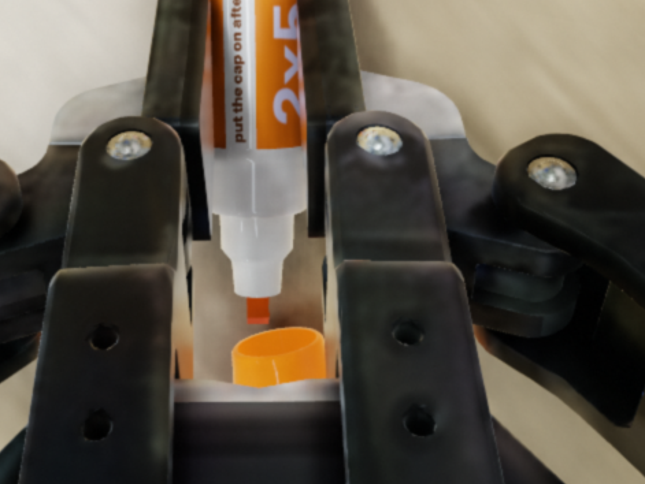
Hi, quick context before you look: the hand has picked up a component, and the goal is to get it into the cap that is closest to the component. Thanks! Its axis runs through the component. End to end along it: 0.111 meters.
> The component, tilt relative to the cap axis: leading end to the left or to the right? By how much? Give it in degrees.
9.2° left
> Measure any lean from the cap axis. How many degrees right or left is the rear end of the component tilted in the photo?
9.2° right.
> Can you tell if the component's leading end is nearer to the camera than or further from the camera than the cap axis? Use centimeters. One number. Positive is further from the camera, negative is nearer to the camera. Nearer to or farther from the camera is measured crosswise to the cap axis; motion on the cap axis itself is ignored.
-0.31
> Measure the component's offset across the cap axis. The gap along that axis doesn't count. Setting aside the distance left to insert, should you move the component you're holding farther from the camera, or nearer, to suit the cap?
Farther
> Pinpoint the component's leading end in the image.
(258, 326)
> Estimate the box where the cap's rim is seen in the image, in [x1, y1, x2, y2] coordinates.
[238, 328, 316, 356]
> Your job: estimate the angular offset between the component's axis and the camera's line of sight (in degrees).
72.7
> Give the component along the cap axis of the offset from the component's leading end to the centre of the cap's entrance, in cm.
0.40
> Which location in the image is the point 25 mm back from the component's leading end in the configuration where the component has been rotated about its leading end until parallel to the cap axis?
(230, 172)
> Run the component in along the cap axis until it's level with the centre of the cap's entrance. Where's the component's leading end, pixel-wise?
(262, 351)
